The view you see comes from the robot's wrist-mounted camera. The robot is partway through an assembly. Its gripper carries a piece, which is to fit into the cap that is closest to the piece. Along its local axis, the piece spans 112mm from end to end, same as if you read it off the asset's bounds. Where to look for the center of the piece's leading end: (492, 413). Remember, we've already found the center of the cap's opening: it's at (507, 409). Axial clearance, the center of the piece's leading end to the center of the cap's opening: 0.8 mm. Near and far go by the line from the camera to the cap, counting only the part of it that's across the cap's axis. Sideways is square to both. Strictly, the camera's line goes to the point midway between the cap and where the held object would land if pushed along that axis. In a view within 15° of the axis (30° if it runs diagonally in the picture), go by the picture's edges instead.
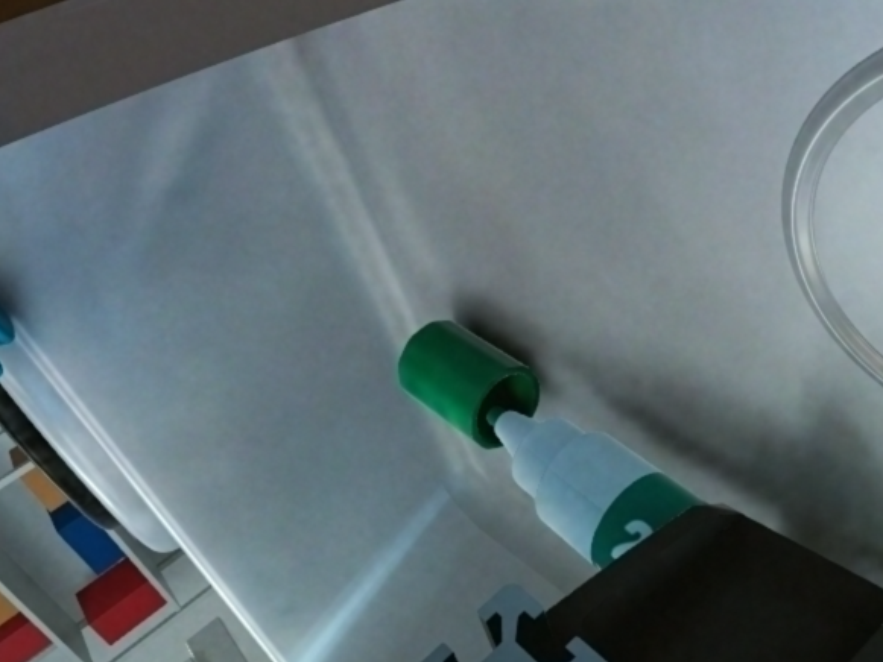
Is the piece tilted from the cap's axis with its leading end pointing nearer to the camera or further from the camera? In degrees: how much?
Further, 1.3 degrees
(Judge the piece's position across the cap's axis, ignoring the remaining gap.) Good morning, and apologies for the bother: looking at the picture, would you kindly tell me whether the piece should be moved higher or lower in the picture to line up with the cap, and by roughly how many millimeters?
Higher, by 2.1 mm
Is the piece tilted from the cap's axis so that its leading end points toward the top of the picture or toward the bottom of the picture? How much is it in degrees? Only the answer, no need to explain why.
Up, 2.7 degrees
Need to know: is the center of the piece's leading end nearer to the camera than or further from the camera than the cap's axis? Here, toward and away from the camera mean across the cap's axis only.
Nearer
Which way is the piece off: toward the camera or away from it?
Toward the camera, 3.8 mm.
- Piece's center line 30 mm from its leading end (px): (611, 505)
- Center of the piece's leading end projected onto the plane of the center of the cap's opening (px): (490, 411)
